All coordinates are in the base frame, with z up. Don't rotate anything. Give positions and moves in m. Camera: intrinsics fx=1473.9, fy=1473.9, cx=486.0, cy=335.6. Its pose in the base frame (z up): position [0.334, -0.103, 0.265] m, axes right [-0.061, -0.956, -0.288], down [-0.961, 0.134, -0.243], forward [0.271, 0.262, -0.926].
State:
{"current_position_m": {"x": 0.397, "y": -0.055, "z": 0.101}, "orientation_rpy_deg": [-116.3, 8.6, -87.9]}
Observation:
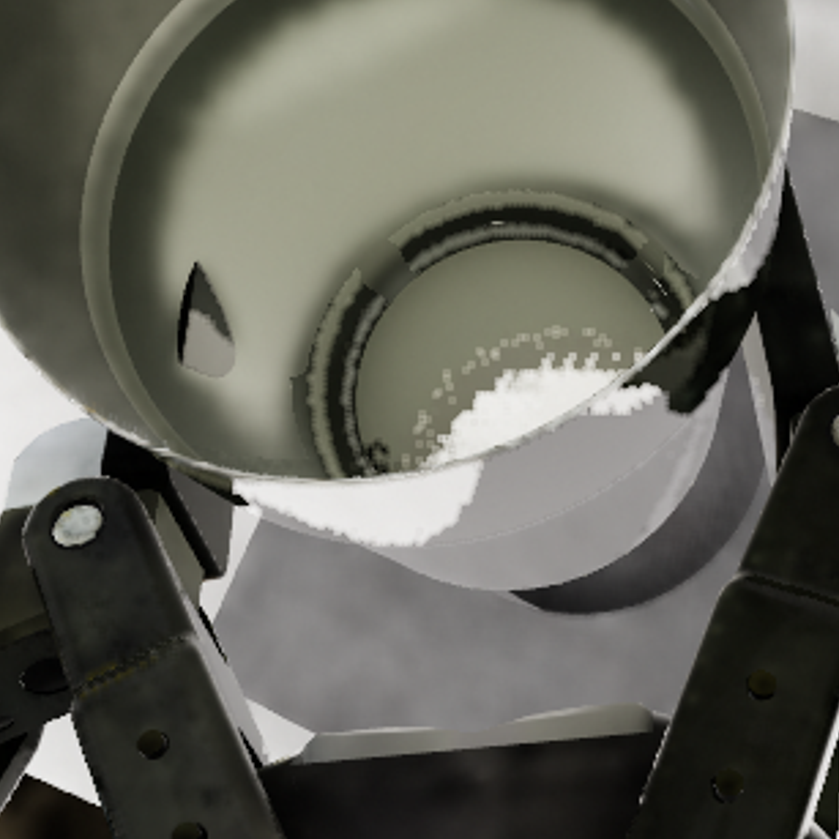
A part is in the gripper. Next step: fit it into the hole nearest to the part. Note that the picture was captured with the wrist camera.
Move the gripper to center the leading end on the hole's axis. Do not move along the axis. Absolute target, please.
{"x": 0.398, "y": -0.058, "z": 0.101}
